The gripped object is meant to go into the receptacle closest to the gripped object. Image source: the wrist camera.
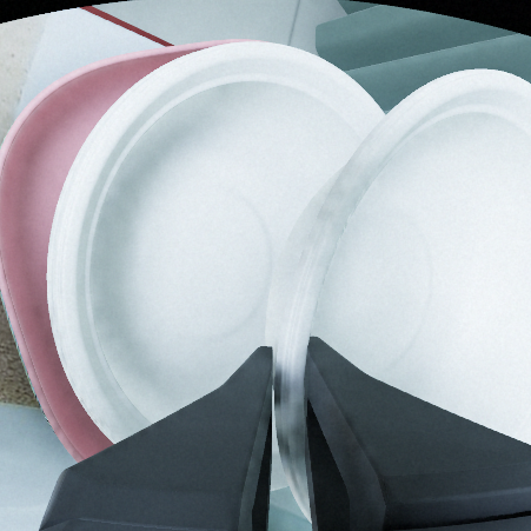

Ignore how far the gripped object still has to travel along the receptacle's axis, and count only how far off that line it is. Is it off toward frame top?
No
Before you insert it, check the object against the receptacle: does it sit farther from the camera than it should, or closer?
Farther
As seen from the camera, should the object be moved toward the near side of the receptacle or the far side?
near
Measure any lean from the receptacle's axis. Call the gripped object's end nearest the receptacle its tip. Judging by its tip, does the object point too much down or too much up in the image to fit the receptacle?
up
